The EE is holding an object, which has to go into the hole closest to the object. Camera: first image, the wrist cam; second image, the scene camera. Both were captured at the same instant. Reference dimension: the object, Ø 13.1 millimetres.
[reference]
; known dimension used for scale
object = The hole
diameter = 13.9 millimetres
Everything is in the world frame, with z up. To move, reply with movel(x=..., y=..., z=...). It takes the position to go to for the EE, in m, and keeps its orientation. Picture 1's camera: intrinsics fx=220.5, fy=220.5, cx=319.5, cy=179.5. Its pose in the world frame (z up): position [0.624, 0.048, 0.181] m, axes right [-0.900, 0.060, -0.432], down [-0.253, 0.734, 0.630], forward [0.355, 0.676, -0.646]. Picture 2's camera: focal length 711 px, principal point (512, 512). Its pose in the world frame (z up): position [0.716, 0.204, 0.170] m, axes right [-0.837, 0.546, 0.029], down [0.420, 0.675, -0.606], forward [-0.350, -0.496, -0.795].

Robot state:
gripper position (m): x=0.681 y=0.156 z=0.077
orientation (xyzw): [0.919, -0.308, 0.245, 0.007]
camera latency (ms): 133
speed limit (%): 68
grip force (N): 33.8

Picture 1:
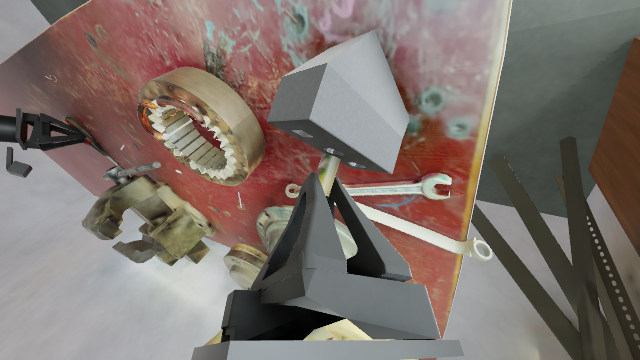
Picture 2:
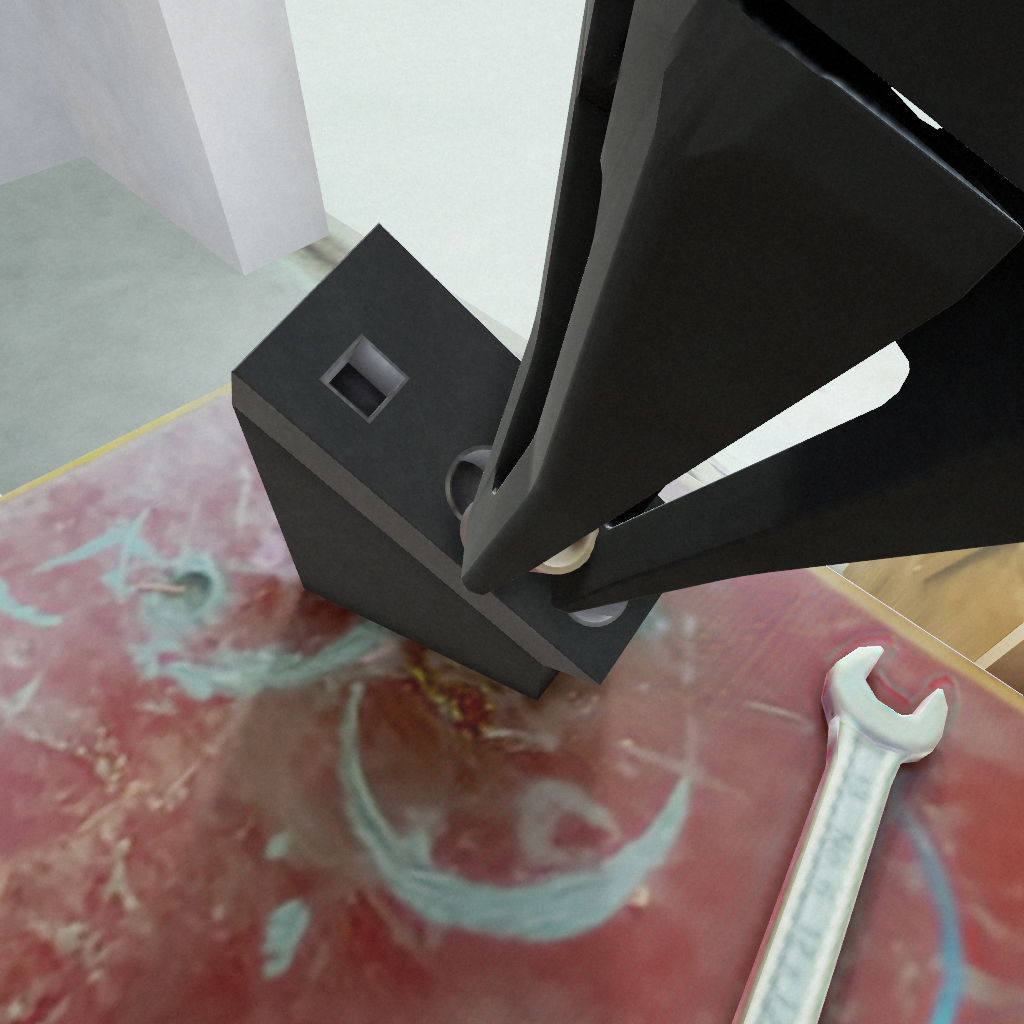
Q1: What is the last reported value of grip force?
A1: 33.8 N
